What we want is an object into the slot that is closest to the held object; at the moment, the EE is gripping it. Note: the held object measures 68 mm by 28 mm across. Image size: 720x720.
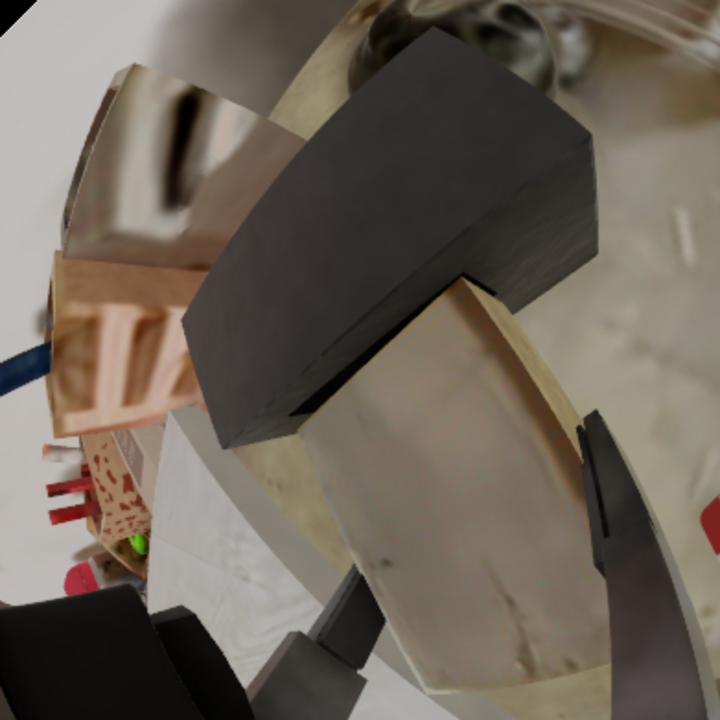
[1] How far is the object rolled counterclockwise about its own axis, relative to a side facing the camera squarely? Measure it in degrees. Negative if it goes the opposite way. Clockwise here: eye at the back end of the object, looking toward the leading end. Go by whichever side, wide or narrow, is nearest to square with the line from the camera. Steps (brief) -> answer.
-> Across its leading end, its midline runs from (329, 427) to (485, 291)
Square to the camera, that would run from (297, 423) to (495, 315)
So it's rolled about 30° counterclockwise
So: +30
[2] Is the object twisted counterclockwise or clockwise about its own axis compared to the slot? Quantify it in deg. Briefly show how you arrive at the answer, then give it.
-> Across its leading end, its midline runs from (329, 427) to (485, 291)
Matched to the slot, that would run from (327, 427) to (486, 292)
So it's rolled about 2° counterclockwise
So: Counterclockwise, 2°
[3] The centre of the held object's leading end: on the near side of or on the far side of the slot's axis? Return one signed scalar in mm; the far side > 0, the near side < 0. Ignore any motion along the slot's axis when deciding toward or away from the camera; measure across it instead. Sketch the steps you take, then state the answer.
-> Leading end at (396, 369), slot at (388, 356)
Gap along the axis ≈ 4.4 mm
Pushed straight in, it lands at (389, 356)
Its miss has a component of 0.4 px to the far side
Scale that way ≈ 1.0 px/mm
Offset = 0.4 / 1.0 = 0.4 mm
So: +0.4
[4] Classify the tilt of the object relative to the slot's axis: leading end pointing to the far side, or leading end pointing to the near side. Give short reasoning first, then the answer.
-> If it were straight, the object would be seen about 75° from end-on
It's seen about 67° from end-on
Its back end leans 75 - 67 = 8° to the near side, so its leading end points to the far side
So: Far side
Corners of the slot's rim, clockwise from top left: (286, 417), (463, 271), (497, 293), (344, 407)
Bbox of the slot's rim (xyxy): [286, 271, 497, 417]
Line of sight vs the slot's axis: 73°
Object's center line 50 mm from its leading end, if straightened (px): (479, 522)
